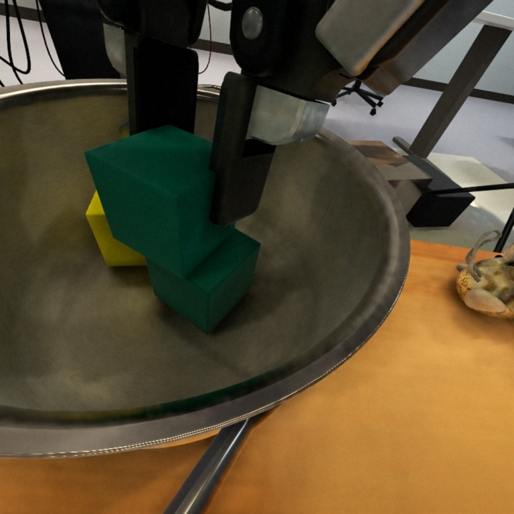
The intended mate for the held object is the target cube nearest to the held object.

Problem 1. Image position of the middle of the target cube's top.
[204, 244]
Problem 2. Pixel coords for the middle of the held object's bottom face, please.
[178, 233]
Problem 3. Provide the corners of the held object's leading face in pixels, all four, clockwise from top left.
[112, 238], [174, 199], [235, 229], [183, 280]
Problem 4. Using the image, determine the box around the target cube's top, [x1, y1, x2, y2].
[140, 207, 262, 293]
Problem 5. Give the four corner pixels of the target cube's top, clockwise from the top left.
[140, 245], [202, 207], [262, 242], [208, 293]
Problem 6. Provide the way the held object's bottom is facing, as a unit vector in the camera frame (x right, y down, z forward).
[-0.16, 0.68, 0.72]
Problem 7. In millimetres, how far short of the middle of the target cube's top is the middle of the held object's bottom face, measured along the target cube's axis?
1 mm
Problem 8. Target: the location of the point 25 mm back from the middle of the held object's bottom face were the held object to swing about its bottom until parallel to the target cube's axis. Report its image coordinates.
[171, 168]
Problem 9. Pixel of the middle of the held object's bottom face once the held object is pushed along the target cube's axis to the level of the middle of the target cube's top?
[178, 235]
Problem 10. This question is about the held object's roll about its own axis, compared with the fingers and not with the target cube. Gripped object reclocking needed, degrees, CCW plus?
-7°
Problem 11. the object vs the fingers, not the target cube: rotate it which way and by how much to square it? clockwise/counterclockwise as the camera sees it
clockwise, 7°
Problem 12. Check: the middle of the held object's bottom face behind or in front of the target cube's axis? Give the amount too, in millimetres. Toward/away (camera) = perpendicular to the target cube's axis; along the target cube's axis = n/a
Behind, 5 mm
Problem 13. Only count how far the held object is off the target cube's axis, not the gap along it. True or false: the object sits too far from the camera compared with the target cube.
True
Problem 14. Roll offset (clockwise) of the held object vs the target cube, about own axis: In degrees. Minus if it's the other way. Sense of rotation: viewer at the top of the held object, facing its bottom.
-5
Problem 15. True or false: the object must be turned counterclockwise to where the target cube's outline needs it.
False
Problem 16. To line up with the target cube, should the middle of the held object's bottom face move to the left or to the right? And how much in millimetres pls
Right, 9 mm
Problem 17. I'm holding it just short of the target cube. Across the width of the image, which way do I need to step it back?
To the right.
